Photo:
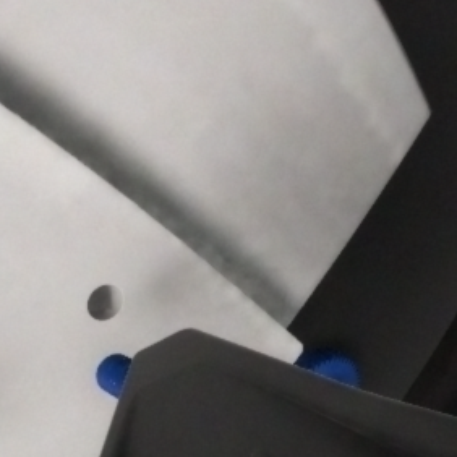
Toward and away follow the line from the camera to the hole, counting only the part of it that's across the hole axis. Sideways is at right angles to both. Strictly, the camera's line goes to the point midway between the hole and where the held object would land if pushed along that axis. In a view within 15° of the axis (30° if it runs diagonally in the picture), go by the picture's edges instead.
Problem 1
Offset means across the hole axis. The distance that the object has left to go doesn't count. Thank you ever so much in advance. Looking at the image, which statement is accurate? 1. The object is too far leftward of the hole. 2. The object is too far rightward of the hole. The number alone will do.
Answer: 1
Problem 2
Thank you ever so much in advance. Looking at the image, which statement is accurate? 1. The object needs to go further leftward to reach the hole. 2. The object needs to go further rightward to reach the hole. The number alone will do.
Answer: 2
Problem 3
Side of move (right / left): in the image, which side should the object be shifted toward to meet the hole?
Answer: Right
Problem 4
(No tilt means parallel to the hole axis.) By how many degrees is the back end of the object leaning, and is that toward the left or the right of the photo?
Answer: 13°, toward the right.
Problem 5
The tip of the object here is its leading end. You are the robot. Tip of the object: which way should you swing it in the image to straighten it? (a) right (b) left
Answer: a
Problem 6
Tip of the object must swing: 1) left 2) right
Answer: 2
